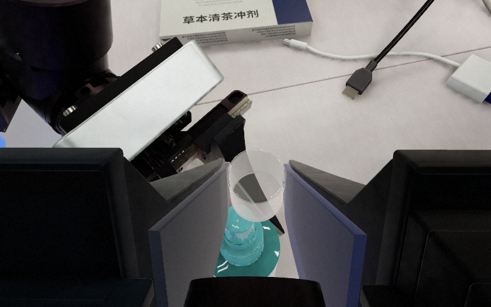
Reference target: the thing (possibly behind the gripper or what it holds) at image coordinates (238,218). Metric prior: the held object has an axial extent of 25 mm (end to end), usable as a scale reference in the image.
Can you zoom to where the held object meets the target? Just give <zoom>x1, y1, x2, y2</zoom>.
<zoom>210, 130, 340, 260</zoom>
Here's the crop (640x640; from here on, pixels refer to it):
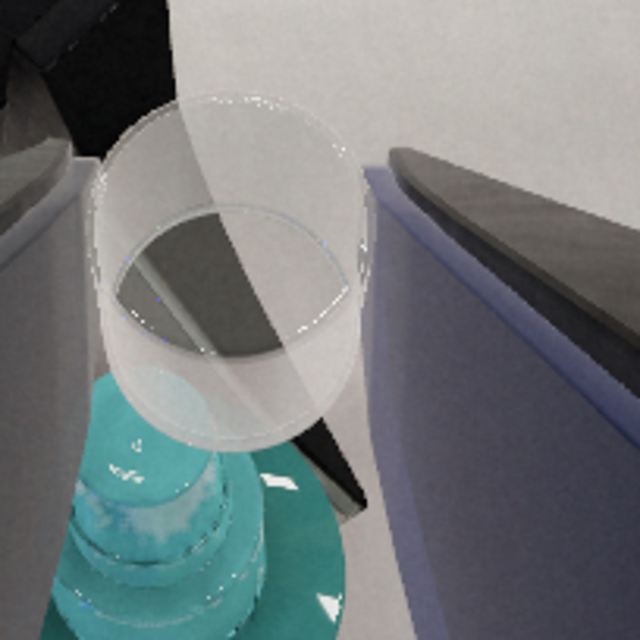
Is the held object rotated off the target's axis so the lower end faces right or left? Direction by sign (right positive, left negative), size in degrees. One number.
1
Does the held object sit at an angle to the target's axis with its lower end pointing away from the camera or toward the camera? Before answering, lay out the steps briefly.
Lower end at (230, 324)
20 mm back along its center line: (230, 243)
If it were straight, that would be at (229, 209)
The difference has a component of 32.9 px toward the camera
At about 12.93 px/mm, that's 32.9 / 12.93 = 2.5 mm
Its tail end leans asin(2.5 / 20) = 7° that way, so its lower end points away from the camera
=> Away
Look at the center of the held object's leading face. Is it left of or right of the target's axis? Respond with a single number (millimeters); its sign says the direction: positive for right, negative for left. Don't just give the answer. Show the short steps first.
Lower end at (230, 324), target at (139, 433)
Gap along the axis ≈ 28.8 mm
Pushed straight on, it lands at (232, 444)
Its miss has a component of 91.5 px right
Scale that way ≈ 10.33 px/mm
Offset = 91.5 / 10.33 = 8.9 mm
=> 8.9
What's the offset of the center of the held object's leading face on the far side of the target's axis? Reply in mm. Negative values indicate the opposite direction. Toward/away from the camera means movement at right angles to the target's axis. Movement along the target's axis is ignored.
-2.0
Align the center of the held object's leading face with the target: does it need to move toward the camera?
No
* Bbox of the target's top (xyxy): [65, 362, 213, 507]
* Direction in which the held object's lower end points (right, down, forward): [0.03, 0.40, 0.91]
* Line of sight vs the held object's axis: 16°
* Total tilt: 7°
